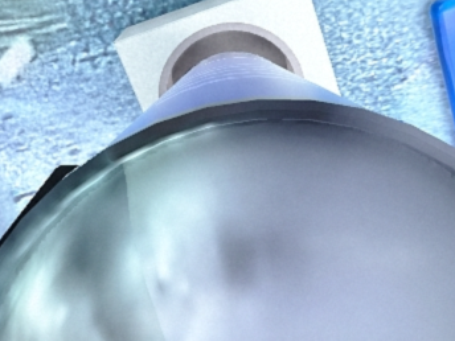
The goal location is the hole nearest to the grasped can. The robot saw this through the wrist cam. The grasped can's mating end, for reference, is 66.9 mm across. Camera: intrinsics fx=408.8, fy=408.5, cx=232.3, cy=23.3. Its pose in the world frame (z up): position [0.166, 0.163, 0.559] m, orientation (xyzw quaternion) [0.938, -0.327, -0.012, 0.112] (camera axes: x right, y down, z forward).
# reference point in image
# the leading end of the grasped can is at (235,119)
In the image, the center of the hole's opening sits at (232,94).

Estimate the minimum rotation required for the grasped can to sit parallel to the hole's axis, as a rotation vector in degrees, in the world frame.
[13, -8, 0]

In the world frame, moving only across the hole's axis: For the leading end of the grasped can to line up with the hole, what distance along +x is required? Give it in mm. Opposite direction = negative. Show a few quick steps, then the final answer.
Move right ≈ 0.3 mm, along [0.85, -0.52, 0.00]
Move to the far side ≈ -8.3 mm, along [-0.52, -0.85, 0.00]
x: 0.3 × 0.85 + -8.3 × -0.52 = 4.6 mm
Answer: 4.6

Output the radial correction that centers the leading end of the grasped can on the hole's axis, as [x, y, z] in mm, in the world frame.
[4.5, 7.0, 0.0]

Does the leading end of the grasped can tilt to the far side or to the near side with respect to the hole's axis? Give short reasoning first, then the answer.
If it were straight, the grasped can would be seen about 26° from end-on
It's seen about 11° from end-on
Its rear end leans 26 - 11 = 15° to the near side, so its leading end points to the far side
Answer: far side

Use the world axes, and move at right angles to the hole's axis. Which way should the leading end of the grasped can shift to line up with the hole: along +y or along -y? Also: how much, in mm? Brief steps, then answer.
Move right ≈ 0.3 mm, along [0.85, -0.52, 0.00]
Move to the far side ≈ -8.3 mm, along [-0.52, -0.85, 0.00]
y: 0.3 × -0.52 + -8.3 × -0.85 = 6.9 mm
Answer: +y, 6.9 mm

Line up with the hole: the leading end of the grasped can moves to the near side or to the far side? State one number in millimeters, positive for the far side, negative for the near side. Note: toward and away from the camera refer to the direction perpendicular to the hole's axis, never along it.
-8.3

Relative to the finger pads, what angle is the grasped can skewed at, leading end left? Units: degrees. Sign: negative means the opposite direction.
-1

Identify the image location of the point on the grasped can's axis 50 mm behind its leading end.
(239,146)

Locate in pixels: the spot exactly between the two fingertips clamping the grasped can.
(241,173)

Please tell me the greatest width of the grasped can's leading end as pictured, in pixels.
138 px

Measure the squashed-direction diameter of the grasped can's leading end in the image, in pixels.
135 px

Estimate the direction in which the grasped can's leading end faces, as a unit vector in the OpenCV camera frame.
[-0.02, 0.04, 1.00]

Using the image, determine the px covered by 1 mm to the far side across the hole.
1.8

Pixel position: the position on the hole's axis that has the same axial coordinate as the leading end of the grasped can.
(233,104)
